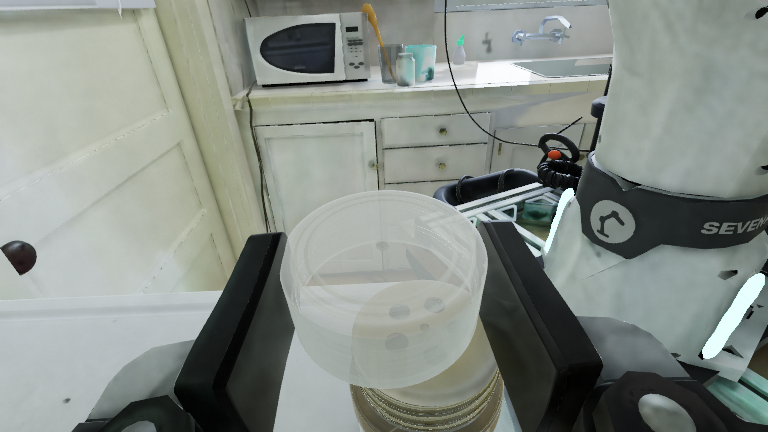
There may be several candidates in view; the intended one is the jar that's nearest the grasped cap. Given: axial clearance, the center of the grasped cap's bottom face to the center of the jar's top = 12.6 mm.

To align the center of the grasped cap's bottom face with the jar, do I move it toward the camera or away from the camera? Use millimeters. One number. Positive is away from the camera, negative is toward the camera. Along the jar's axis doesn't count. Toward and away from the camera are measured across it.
2.4
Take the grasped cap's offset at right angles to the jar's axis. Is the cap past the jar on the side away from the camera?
No
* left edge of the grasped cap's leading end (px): [296, 299]
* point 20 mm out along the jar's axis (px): [425, 267]
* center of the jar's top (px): [424, 327]
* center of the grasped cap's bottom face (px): [385, 299]
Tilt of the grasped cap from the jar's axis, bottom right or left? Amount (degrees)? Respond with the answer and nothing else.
1.4 degrees left
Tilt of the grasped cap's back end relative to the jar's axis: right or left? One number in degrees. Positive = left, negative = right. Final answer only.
-1.4
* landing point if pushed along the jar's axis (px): [388, 334]
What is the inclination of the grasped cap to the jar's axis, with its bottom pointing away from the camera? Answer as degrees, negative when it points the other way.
7.0
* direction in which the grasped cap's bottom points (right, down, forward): [0.03, 0.80, 0.60]
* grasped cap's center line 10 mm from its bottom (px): [383, 270]
